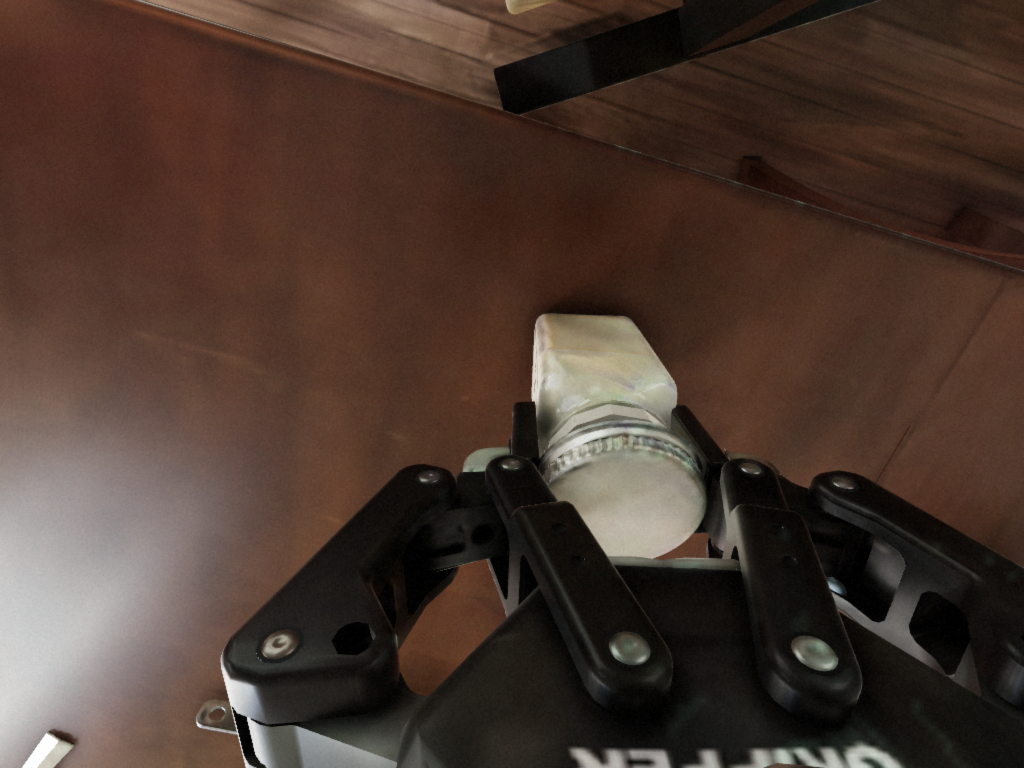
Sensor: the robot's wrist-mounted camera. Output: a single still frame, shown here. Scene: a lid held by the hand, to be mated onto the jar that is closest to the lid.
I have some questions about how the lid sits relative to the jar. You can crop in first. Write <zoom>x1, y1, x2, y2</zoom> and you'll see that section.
<zoom>530, 360, 770, 600</zoom>
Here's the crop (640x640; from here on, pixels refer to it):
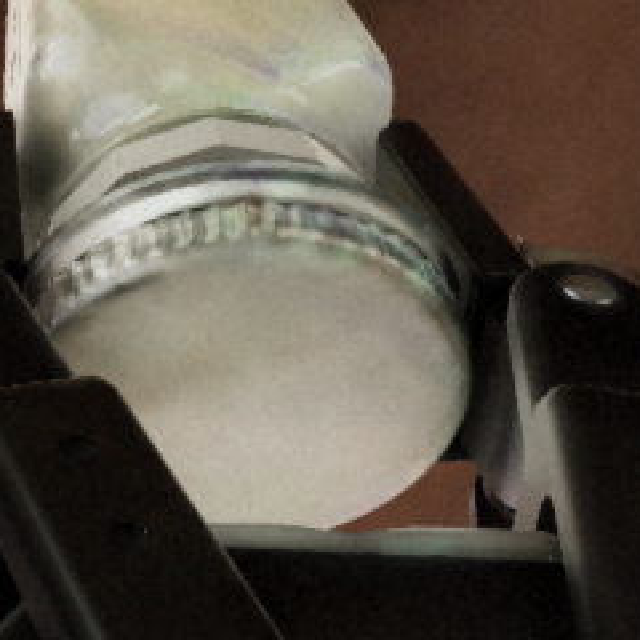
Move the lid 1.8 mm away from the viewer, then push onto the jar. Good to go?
Not yet. Swing the lid's back end 4° to the right and 12° toward the viewer, pivoting on its leading end. Then make that move, and slide it straight on.
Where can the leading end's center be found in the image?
[227, 330]
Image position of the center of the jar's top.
[224, 314]
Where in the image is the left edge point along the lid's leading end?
[10, 374]
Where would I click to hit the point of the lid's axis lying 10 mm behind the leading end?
[242, 408]
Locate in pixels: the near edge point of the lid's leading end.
[175, 162]
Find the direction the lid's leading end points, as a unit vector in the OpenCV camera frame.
[0.02, -0.57, 0.82]
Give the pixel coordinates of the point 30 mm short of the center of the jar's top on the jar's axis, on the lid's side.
[279, 506]
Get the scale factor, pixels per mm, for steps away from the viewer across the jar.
8.4
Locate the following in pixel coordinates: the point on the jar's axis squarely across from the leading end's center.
[233, 345]
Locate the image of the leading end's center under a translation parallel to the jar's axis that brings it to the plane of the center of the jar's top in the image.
[218, 300]
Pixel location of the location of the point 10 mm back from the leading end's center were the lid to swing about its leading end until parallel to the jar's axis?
[244, 389]
